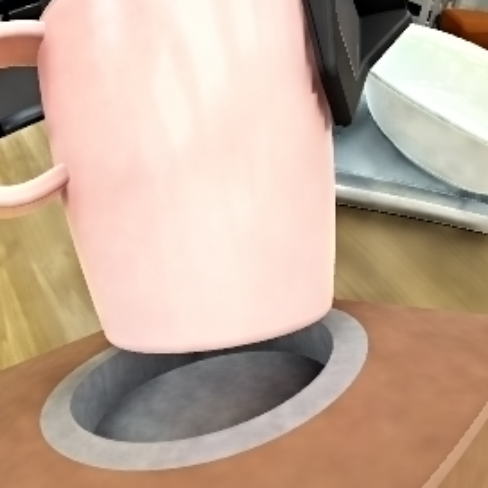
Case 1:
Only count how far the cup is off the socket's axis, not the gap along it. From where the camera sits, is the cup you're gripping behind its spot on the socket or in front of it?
Behind
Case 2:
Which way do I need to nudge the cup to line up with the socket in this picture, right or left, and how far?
Left, 6.5 mm
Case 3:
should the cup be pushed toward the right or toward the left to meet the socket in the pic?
toward the left
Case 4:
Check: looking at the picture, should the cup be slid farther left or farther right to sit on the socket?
Farther left
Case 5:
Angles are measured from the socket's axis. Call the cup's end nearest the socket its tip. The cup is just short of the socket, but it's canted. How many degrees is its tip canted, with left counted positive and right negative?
+6°
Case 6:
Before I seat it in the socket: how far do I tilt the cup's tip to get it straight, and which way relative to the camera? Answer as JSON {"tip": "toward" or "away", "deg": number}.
{"tip": "away", "deg": 6}
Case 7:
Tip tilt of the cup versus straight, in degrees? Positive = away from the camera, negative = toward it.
-6°
